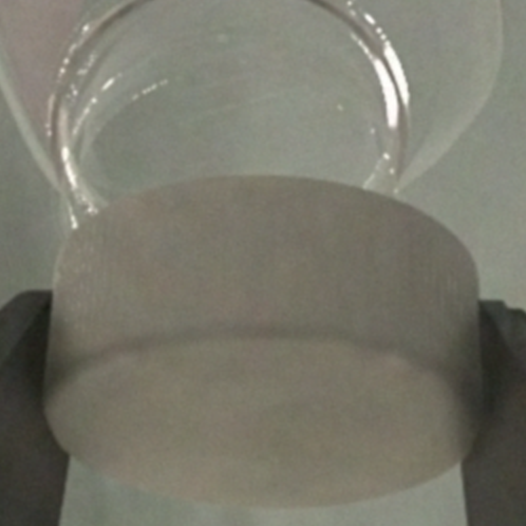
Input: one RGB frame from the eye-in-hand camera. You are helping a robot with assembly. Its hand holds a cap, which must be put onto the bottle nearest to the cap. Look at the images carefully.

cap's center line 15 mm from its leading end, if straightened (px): [271, 382]
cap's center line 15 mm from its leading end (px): [262, 426]
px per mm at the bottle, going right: 9.1
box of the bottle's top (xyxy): [61, 61, 398, 346]
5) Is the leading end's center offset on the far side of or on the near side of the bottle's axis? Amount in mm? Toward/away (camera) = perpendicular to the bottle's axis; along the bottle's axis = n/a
0 mm
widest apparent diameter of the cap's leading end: 423 px
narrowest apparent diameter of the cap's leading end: 203 px
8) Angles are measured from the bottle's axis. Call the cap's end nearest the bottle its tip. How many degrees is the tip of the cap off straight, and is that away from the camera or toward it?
26°, toward the camera
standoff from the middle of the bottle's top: 14 mm
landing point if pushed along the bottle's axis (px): [263, 213]
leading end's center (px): [266, 286]
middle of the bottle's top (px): [230, 211]
